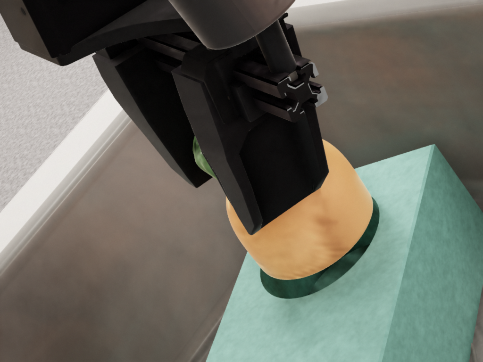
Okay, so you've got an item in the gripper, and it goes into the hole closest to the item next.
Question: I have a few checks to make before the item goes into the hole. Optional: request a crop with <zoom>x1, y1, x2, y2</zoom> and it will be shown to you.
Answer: <zoom>253, 120, 483, 350</zoom>
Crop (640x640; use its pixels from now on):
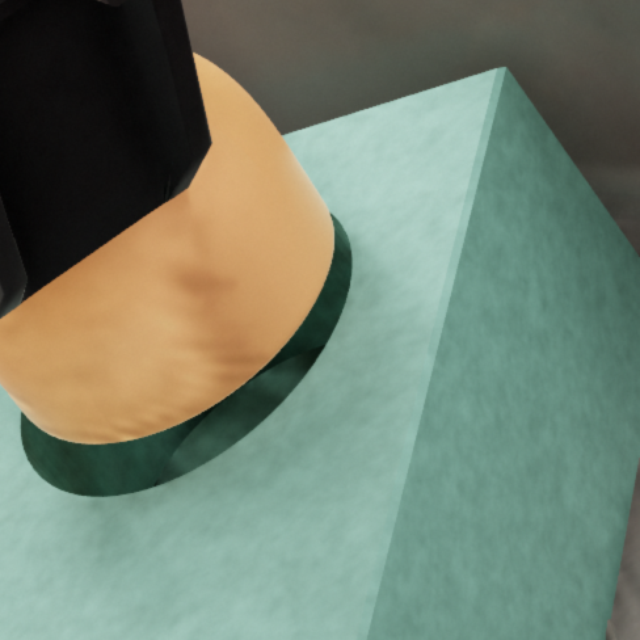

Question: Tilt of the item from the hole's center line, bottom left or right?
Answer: left

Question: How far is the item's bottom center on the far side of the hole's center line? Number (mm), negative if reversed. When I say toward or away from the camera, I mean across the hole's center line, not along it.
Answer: -1.6
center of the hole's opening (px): [182, 342]
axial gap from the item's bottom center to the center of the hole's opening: 4.8 mm
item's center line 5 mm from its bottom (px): [148, 275]
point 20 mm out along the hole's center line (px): [74, 210]
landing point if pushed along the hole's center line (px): [197, 341]
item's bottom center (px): [172, 310]

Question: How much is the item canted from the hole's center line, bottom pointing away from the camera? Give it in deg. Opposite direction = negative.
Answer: 1.3
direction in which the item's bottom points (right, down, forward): [0.51, 0.71, 0.48]
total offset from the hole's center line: 2.1 mm
